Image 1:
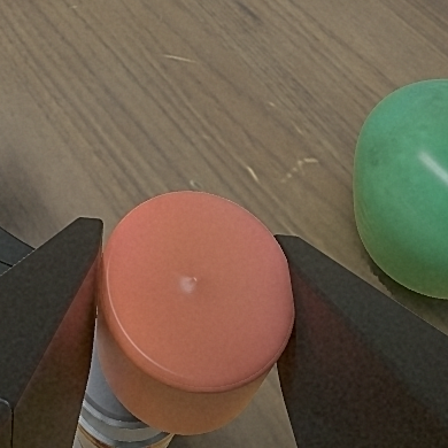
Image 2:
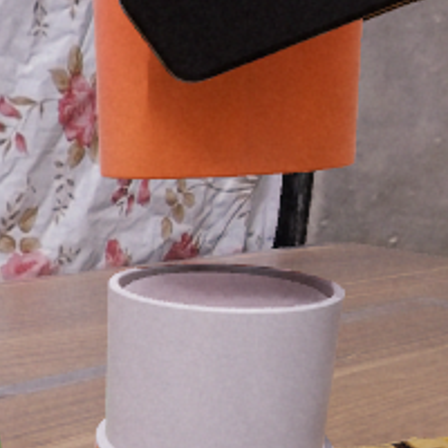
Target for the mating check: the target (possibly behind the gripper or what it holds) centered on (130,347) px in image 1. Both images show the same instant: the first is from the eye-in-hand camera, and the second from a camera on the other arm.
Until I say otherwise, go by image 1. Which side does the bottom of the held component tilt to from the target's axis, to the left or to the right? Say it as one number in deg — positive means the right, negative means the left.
-1
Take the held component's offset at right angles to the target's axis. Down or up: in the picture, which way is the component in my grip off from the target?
down
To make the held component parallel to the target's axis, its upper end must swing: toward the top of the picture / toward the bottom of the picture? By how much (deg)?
4° down
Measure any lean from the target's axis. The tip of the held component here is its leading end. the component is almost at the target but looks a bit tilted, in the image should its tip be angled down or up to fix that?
its tip should be angled up.
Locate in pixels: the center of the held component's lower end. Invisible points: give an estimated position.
(179, 336)
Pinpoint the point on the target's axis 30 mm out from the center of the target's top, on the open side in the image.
(136, 298)
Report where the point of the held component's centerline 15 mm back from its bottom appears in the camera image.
(189, 304)
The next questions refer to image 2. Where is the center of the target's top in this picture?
(224, 282)
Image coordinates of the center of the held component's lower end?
(223, 168)
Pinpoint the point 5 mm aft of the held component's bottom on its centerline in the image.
(223, 120)
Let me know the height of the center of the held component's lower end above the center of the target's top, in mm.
11
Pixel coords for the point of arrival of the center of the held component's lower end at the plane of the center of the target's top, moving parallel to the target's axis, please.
(215, 269)
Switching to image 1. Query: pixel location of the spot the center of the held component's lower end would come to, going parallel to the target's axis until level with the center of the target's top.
(174, 351)
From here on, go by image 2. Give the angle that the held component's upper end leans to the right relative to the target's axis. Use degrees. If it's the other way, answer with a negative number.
-4
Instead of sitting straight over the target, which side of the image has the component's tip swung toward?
Right
